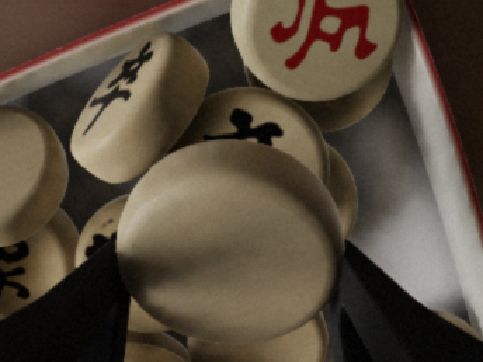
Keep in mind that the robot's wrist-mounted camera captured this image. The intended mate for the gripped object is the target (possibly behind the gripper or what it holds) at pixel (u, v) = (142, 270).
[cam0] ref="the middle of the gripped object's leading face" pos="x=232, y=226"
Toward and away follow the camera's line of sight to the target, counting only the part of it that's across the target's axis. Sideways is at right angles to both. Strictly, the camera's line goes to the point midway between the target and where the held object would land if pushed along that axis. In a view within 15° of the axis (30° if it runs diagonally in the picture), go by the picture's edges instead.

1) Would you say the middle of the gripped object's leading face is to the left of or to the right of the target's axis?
right

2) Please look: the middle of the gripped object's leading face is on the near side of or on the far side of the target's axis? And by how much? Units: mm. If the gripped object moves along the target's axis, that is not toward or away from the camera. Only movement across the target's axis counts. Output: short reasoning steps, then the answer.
Leading end at x=232, y=226, target at x=142, y=270
Gap along the axis ≈ 44.6 mm
Pushed straight on, it lands at x=235, y=191
Its miss has a component of 109.2 px to the near side
Scale that way ≈ 3.17 px/mm
Offset = 109.2 / 3.17 = 34.4 mm
Answer: near side, 34.4 mm

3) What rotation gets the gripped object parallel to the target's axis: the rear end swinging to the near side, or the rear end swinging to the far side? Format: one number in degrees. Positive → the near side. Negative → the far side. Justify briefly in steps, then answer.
If it were straight, the gripped object would be seen about 14° from end-on
It's seen about 37° from end-on
Its rear end leans 37 - 14 = 23° to the far side, so its leading end points to the near side
Answer: 23

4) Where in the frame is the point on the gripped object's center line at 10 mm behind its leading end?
x=229, y=255

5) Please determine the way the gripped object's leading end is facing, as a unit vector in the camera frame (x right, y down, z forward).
[0.09, -0.44, 0.90]
